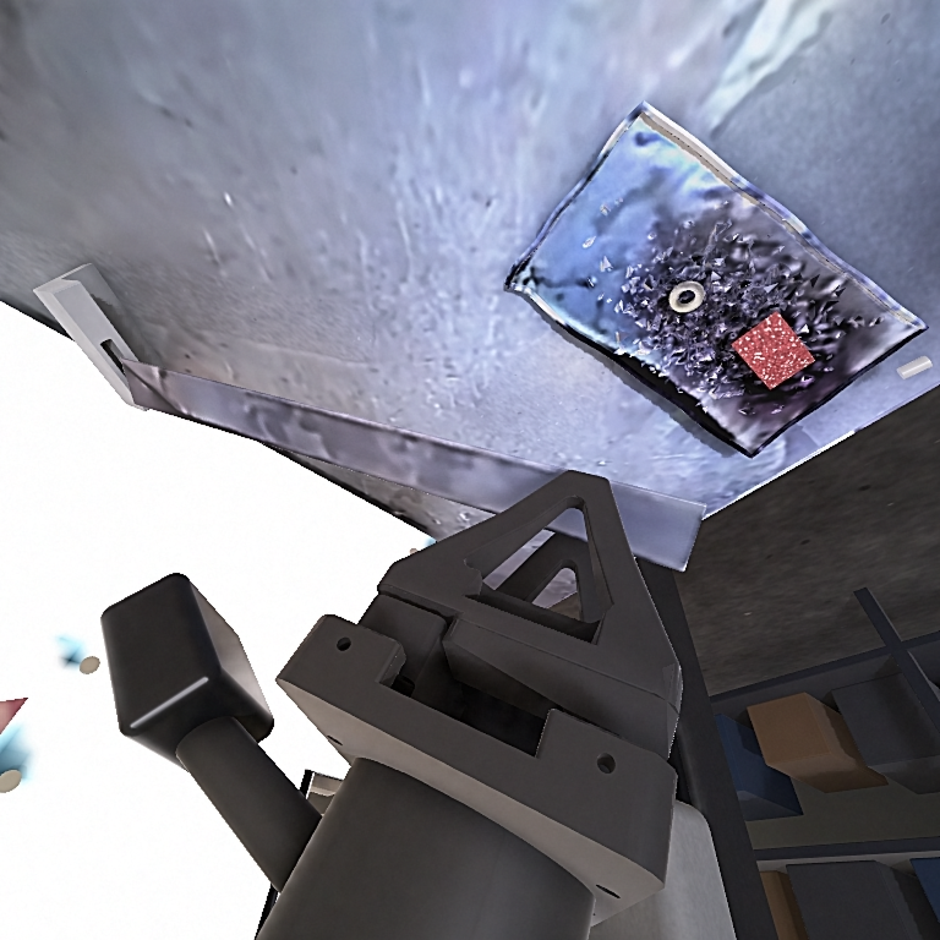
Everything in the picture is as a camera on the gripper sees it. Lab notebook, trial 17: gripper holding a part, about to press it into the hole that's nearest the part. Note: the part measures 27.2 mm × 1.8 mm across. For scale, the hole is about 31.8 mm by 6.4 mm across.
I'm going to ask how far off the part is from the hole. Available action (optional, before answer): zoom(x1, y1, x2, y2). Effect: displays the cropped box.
zoom(60, 310, 290, 540)
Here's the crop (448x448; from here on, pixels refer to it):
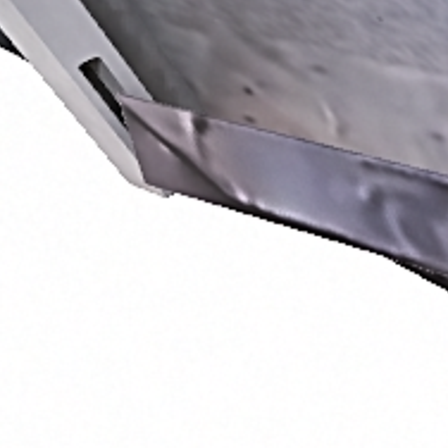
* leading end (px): (133, 139)
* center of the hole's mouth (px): (125, 109)
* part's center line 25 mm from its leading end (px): (188, 155)
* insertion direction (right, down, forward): [-0.82, -0.25, 0.51]
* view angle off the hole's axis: 21°
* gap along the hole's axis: 10.2 mm
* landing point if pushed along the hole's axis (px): (118, 134)
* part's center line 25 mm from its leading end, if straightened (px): (173, 153)
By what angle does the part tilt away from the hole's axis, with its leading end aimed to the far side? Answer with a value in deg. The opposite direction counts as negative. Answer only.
-9
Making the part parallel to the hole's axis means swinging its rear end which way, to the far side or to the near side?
near side
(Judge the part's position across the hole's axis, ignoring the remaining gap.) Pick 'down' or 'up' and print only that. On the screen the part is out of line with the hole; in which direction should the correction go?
up
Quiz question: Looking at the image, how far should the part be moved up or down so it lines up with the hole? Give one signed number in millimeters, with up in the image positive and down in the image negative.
+7.8 mm
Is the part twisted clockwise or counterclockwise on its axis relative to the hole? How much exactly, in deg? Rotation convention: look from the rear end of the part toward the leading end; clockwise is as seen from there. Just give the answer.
19° clockwise
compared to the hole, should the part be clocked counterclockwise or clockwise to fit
counterclockwise
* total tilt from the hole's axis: 9°
